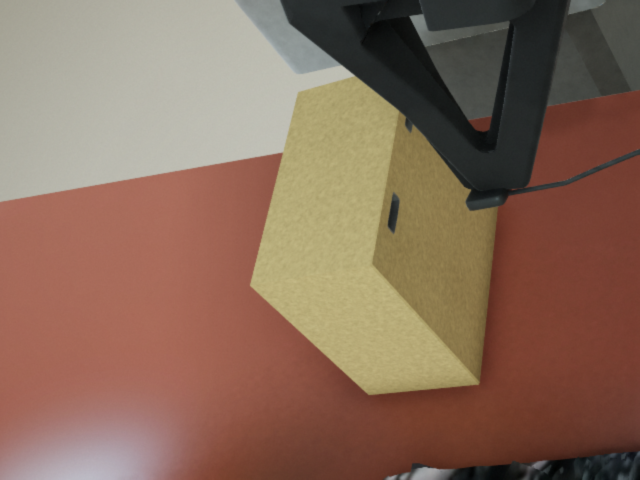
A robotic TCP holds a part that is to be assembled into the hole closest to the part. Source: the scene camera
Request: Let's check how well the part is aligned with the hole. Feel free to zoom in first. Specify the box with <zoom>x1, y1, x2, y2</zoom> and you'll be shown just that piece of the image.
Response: <zoom>320, 40, 640, 360</zoom>
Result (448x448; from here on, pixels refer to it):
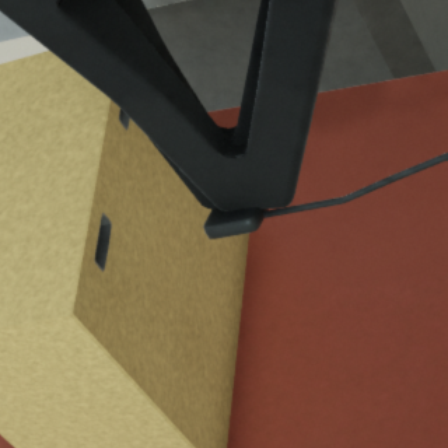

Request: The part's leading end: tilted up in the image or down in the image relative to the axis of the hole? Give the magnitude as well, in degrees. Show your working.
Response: Leading end at (211, 219)
30 mm back along its center line: (358, 191)
If it were straight, that would be at (361, 190)
The difference has a component of 0.9 px down in the image
At about 5.48 px/mm, that's 0.9 / 5.48 = 0.2 mm
Its back end leans asin(0.2 / 30) = 0° that way
Answer: 0°

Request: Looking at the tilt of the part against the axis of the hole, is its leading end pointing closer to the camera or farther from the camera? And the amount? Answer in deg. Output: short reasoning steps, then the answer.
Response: Leading end at (211, 219)
30 mm back along its center line: (358, 191)
If it were straight, that would be at (361, 190)
The difference has a component of 2.8 px closer to the camera
At about 1.66 px/mm, that's 2.8 / 1.66 = 1.7 mm
Its back end leans asin(1.7 / 30) = 3° that way, so its leading end points farther from the camera
Answer: 3° farther

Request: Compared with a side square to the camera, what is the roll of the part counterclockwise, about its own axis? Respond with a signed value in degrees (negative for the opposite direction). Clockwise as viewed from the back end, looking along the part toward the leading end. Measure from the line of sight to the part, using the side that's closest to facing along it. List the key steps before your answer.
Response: Across its leading end, its midline runs from (208, 212) to (214, 226)
Square to the camera, that would run from (210, 211) to (213, 228)
So it's rolled about 28° counterclockwise
Answer: 28

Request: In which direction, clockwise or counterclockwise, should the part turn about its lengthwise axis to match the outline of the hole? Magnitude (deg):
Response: 22° counterclockwise

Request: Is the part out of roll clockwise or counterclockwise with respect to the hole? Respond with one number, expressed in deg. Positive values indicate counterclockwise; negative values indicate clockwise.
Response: -22
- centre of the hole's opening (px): (103, 242)
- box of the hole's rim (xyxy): [94, 213, 111, 271]
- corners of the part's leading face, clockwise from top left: (216, 197), (222, 212), (206, 242), (199, 227)
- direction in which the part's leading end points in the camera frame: [-0.81, 0.15, 0.57]
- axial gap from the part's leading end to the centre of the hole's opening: 23.9 mm
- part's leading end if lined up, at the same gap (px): (211, 220)
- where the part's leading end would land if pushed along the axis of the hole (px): (103, 241)
